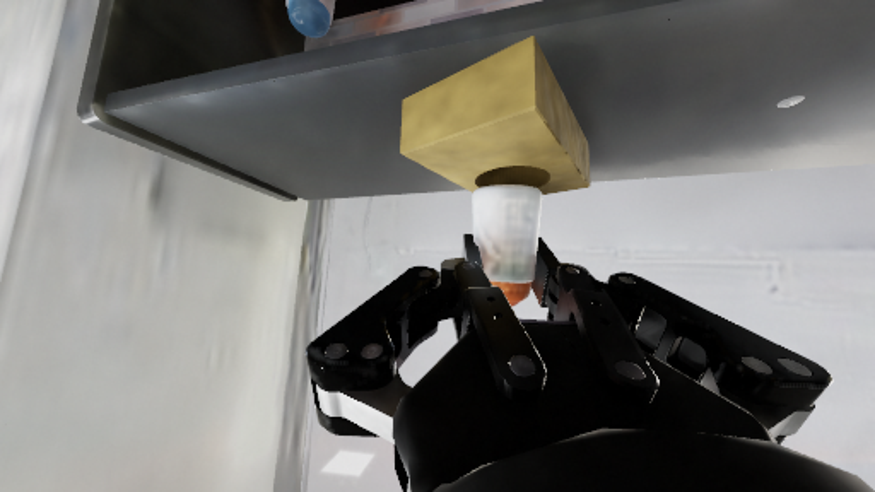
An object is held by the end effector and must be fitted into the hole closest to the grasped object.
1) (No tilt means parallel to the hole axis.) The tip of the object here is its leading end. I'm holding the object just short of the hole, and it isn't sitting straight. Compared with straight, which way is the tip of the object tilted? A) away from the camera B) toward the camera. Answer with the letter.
B
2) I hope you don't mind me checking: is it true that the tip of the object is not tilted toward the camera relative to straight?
No
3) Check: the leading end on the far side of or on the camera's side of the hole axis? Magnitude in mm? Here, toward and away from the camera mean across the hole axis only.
Unclear from this view: probably between 4 mm to the far side and 14 mm to the far side. A closer look or another angle would help.
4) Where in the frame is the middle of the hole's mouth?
(511, 180)
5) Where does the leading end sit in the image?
(506, 190)
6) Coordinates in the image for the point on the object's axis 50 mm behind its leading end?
(503, 286)
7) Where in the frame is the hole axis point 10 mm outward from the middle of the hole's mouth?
(511, 200)
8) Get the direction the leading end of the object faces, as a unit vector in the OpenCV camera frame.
[0.04, -1.00, 0.00]
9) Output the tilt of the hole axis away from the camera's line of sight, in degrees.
69°
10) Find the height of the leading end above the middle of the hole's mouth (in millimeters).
3 mm
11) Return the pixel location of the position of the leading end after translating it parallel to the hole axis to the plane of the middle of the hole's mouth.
(506, 185)
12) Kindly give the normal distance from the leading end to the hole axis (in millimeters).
6 mm
